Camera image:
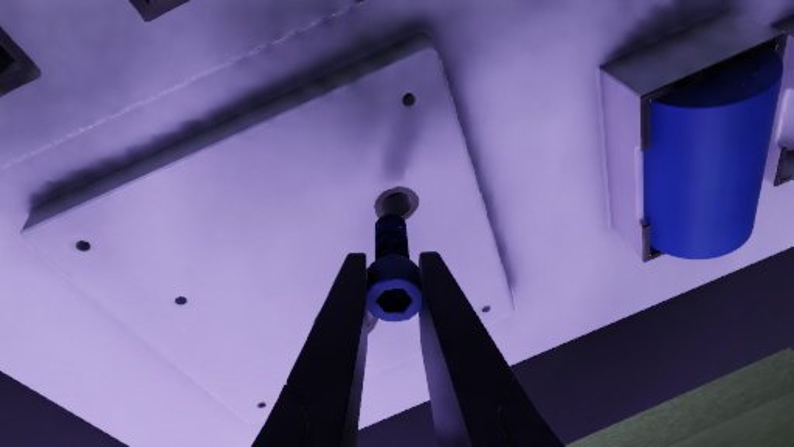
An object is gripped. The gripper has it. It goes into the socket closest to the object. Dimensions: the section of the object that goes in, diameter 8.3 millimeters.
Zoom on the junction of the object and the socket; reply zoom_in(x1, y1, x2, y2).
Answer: zoom_in(310, 120, 500, 310)
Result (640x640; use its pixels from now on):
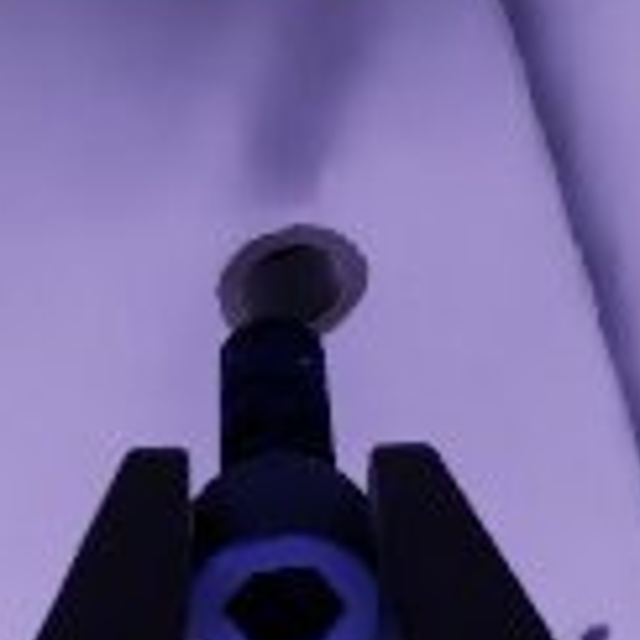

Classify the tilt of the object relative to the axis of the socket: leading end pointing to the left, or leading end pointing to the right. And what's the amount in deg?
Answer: right, 11°

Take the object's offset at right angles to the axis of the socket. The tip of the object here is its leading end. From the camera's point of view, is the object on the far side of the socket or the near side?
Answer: The near side

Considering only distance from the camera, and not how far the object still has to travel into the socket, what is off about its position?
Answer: It is too close to the camera

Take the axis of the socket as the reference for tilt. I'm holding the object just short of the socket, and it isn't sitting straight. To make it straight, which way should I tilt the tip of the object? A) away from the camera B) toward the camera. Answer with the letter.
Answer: B

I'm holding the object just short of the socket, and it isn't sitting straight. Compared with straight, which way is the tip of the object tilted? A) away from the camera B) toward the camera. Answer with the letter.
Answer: A

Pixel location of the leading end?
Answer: [271, 356]

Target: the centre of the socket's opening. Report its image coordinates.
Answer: [292, 287]

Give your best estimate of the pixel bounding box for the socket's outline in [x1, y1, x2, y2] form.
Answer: [242, 244, 343, 329]

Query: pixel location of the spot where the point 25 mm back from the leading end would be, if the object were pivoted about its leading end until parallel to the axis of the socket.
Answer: [358, 589]

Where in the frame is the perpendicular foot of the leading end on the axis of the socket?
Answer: [333, 387]

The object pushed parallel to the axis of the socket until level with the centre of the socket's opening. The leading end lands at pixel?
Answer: [234, 256]

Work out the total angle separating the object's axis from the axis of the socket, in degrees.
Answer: 13°
